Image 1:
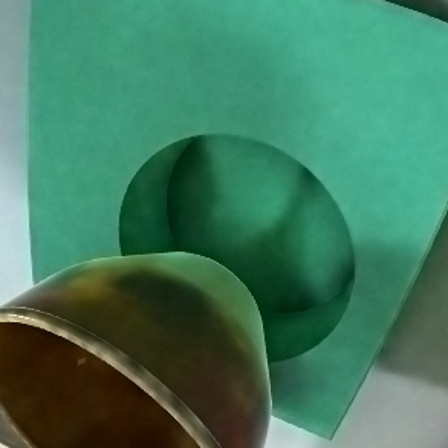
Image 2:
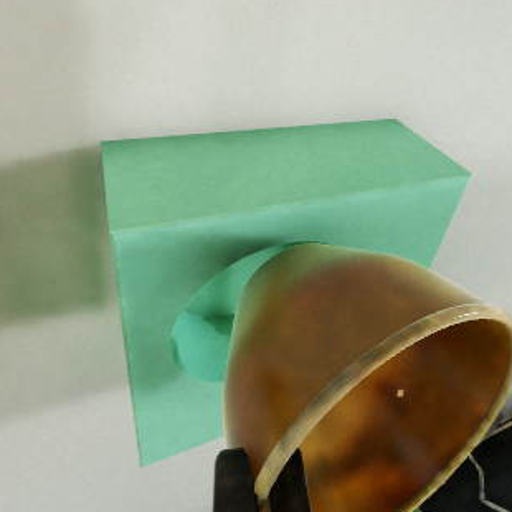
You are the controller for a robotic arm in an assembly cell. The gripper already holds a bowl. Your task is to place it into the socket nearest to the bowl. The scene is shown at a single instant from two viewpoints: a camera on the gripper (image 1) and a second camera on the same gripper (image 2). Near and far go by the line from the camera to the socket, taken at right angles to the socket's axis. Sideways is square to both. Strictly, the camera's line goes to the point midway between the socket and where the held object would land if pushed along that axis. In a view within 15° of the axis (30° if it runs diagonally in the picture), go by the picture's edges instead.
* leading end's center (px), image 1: (203, 308)
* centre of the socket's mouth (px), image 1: (227, 259)
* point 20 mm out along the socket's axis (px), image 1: (195, 296)
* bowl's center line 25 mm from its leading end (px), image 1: (153, 367)
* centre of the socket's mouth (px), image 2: (271, 317)
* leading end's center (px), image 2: (289, 291)
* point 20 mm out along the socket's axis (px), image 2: (296, 372)
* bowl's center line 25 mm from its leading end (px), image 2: (335, 353)
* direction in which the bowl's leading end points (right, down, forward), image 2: [-0.46, -0.40, 0.80]
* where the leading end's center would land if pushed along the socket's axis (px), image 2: (285, 284)
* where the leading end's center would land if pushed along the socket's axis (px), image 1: (207, 302)
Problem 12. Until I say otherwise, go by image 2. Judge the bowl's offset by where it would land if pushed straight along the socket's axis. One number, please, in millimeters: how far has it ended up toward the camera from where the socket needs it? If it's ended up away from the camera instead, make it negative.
+13 mm
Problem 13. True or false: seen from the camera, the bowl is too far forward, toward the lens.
True
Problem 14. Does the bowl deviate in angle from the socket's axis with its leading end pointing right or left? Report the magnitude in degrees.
7 degrees left
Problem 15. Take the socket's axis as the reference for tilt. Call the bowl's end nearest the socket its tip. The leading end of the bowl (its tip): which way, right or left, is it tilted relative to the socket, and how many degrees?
Left, 7°
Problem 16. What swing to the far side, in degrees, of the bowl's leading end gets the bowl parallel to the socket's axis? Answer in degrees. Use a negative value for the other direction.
-6
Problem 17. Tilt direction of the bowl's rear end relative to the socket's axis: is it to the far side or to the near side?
near side
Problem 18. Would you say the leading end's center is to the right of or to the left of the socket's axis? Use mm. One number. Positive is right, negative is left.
9
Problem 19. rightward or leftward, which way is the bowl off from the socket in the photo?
rightward
